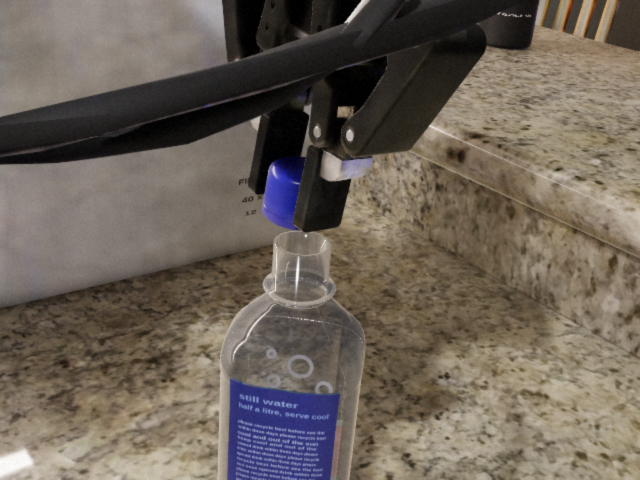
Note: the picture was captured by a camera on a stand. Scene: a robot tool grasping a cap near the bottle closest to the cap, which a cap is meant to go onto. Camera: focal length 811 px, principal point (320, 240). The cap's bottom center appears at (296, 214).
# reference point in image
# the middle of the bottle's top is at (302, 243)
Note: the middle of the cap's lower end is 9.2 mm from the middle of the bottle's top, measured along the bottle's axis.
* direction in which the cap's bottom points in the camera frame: [-0.17, 0.86, 0.47]
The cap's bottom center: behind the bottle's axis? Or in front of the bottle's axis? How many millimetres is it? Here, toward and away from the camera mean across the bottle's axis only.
behind, 9.7 mm
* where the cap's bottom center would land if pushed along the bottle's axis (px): (295, 233)
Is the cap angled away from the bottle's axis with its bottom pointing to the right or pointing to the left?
left
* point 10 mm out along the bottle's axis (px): (304, 222)
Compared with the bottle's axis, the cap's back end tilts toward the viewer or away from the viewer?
toward
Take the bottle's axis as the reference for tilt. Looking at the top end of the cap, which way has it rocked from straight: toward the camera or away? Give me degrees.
Toward the camera, 3°
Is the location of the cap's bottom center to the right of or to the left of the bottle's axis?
left
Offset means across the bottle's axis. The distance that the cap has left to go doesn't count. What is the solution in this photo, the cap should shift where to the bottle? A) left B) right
B
